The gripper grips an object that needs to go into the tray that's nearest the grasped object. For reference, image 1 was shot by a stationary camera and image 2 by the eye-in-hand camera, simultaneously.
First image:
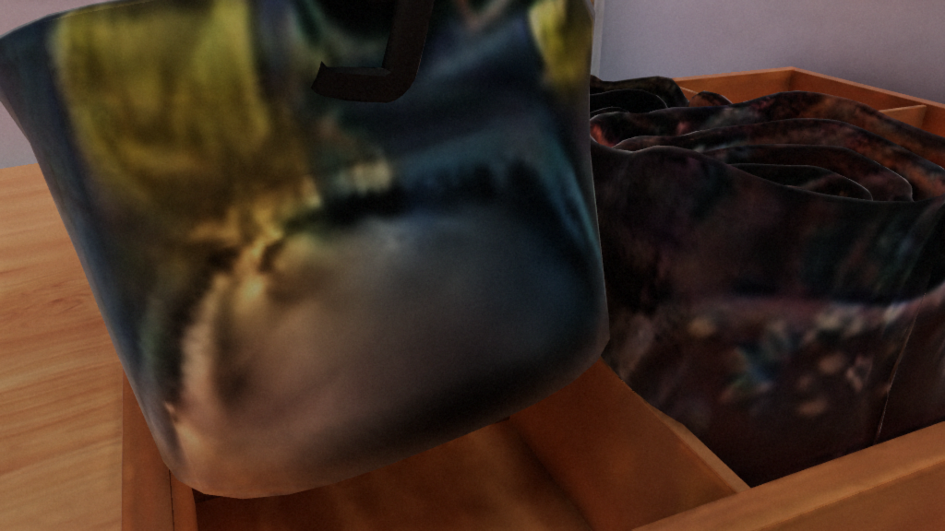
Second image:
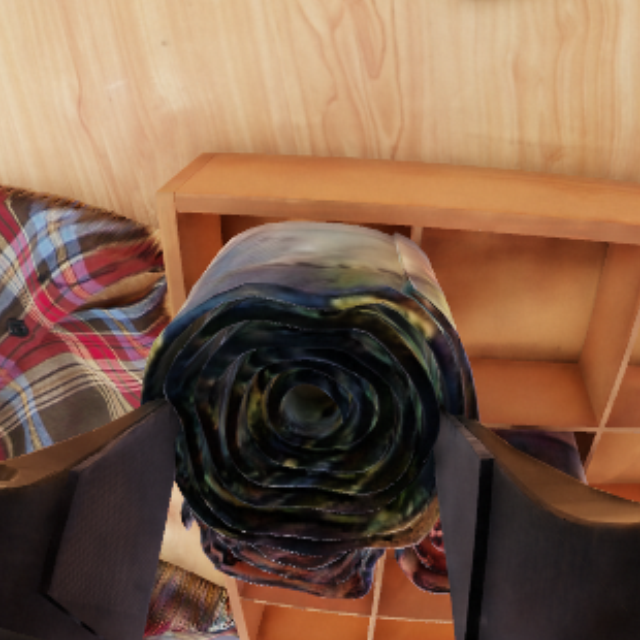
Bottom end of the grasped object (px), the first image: (372, 331)
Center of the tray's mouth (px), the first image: (408, 409)
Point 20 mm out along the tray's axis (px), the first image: (404, 313)
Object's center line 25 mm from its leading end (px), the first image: (339, 207)
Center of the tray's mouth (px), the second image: (293, 322)
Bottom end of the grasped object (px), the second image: (321, 334)
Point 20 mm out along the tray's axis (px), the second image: (281, 354)
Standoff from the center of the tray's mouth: 10.3 mm
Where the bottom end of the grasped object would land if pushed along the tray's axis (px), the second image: (326, 318)
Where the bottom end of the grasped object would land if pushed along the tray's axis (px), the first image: (375, 377)
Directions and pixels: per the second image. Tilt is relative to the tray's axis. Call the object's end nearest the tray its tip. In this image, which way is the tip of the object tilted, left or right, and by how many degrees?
Left, 3 degrees
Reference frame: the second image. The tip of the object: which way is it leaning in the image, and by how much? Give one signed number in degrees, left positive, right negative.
3°
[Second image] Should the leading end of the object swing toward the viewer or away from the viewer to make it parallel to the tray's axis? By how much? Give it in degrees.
10° toward
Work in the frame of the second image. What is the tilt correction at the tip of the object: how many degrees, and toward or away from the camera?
10° toward the camera
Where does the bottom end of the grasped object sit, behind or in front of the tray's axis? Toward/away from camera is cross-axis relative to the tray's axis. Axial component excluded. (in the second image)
In front
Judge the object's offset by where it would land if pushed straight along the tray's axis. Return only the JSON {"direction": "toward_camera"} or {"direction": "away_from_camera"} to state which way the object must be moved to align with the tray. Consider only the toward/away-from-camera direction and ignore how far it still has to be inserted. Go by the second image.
{"direction": "away_from_camera"}
